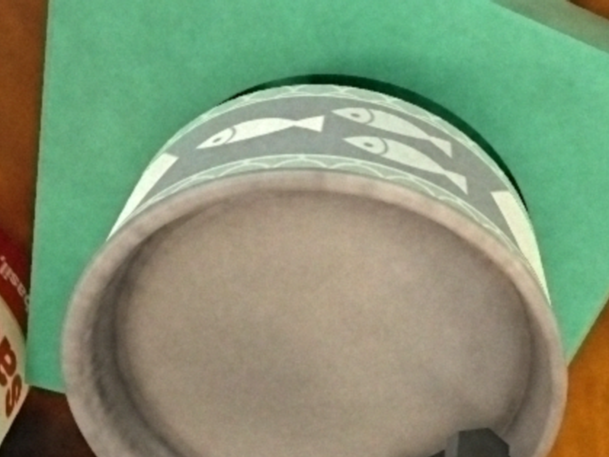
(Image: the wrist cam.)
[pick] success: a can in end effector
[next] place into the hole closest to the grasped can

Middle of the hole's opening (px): x=350, y=258
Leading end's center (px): x=339, y=287
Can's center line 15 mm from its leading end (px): x=333, y=341
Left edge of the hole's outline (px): x=154, y=219
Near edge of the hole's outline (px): x=380, y=80
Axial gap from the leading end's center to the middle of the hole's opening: 18 mm
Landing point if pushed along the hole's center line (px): x=349, y=229
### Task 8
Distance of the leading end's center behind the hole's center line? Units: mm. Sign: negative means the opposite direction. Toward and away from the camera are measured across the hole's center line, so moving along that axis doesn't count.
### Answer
-6
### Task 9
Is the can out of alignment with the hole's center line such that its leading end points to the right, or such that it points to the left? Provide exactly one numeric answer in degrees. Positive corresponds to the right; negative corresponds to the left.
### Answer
-2
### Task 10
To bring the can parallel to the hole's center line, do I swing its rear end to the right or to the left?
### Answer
Left
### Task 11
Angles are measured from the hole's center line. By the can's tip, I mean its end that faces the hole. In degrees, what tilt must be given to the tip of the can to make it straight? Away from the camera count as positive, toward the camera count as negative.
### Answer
-4°
